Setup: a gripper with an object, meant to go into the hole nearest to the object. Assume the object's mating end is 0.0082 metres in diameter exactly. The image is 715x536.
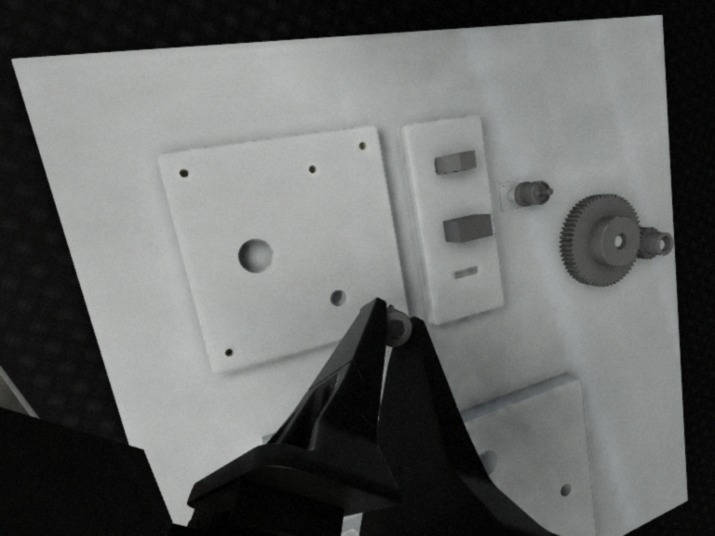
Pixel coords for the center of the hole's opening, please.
[338, 298]

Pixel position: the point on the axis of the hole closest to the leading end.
[373, 321]

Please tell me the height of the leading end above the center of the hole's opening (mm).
55 mm

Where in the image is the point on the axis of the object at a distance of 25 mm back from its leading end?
[392, 327]

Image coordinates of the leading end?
[368, 312]

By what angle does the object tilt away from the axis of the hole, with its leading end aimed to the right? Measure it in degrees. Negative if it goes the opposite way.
0

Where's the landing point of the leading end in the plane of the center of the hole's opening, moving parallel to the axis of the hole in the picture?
[334, 291]

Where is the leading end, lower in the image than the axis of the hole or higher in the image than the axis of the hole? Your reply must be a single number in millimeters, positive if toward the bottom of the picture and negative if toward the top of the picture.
-4

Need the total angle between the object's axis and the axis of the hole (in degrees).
0°
